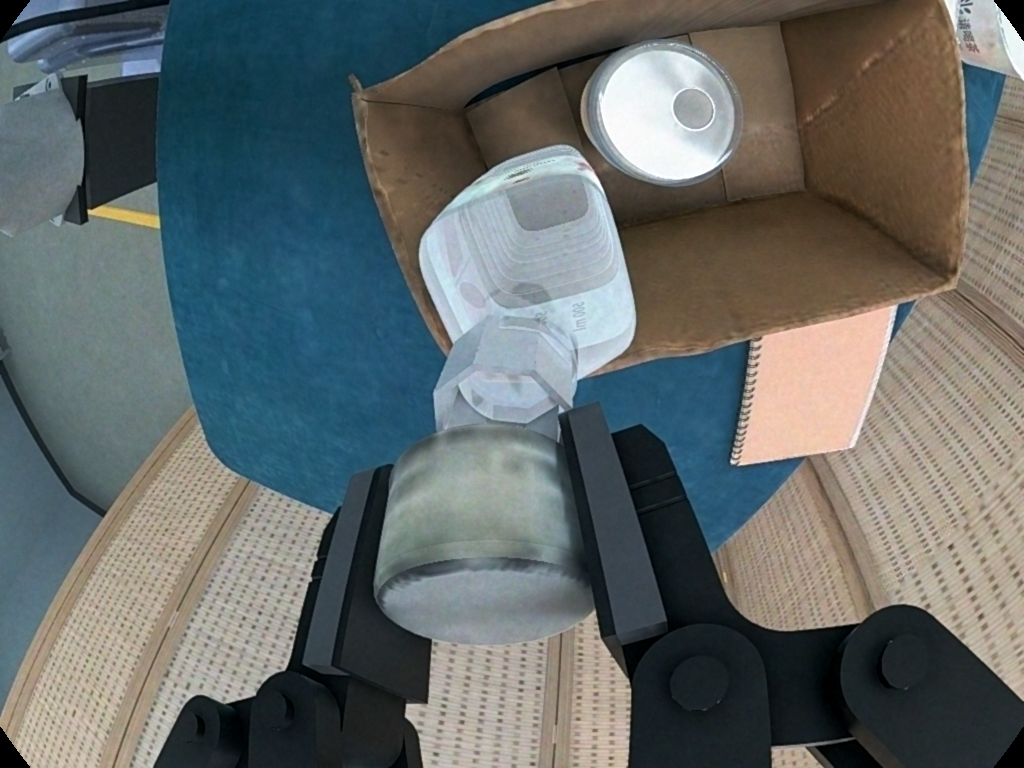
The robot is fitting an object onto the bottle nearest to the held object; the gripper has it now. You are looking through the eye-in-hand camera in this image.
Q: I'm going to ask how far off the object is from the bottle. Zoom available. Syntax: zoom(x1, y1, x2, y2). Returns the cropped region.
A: zoom(350, 300, 700, 650)
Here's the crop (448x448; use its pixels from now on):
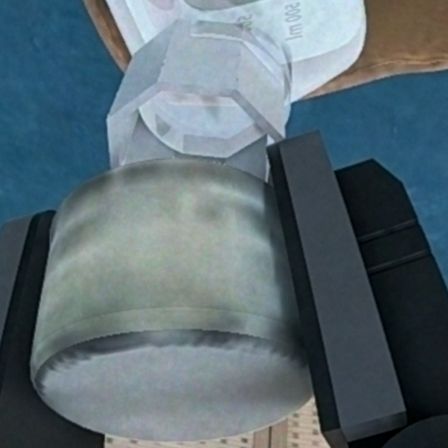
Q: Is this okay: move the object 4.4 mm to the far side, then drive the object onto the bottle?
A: Not yet. That move goes the wrong way. Swing the object's tail end 8° left, pivoting on its leading end. Shift the object 4.4 mm to the near side. Then slide it straight on.
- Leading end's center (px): [175, 249]
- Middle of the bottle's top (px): [193, 156]
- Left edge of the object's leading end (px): [50, 239]
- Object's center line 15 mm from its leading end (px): [177, 352]
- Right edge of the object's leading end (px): [295, 255]
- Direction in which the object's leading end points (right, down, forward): [-0.05, -0.59, 0.80]
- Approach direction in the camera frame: [0.10, -0.59, 0.80]
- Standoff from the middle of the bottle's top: 13.5 mm
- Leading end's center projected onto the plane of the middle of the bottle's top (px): [188, 178]
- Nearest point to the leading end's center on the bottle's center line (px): [180, 228]
